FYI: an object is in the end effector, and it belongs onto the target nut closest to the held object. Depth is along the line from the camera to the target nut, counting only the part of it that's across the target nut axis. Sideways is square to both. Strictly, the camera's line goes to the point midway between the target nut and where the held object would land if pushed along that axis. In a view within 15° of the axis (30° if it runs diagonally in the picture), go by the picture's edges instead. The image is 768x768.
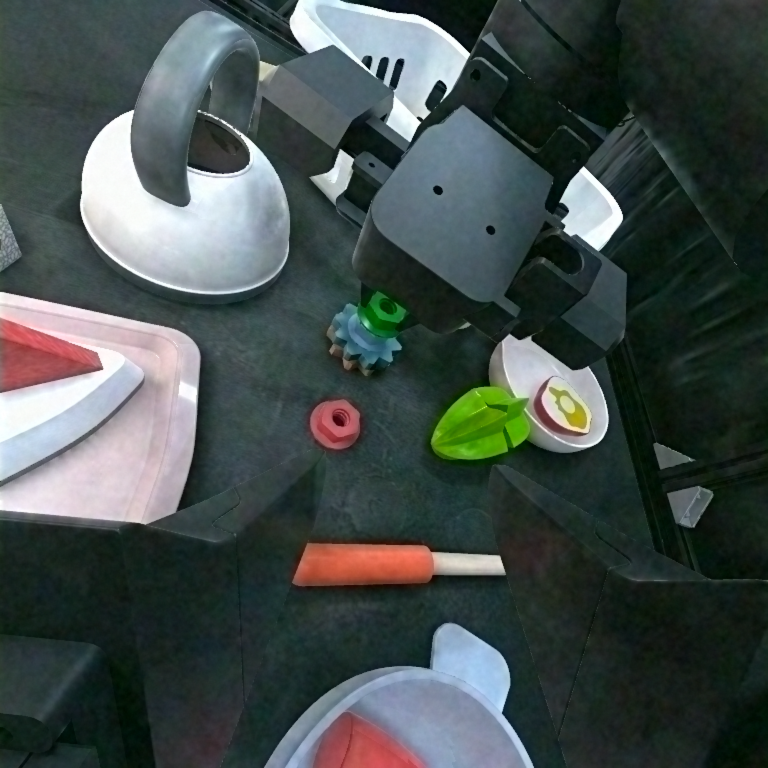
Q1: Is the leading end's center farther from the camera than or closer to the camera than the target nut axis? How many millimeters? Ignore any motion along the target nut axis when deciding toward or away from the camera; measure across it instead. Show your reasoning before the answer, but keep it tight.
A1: Leading end at (380, 317), target nut at (376, 322)
Gap along the axis ≈ 8.6 mm
Pushed straight on, it lands at (375, 324)
Its miss has a component of 3.0 px closer to the camera
Scale that way ≈ 1.02 px/mm
Offset = 3.0 / 1.02 = 2.9 mm
Answer: closer, 2.9 mm
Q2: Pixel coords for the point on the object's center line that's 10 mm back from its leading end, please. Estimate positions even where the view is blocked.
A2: (386, 308)
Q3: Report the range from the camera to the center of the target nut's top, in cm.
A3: 26.5 cm
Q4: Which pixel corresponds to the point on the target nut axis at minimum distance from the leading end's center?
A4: (381, 314)
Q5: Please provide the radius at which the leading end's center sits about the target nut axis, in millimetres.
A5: 2.9 mm
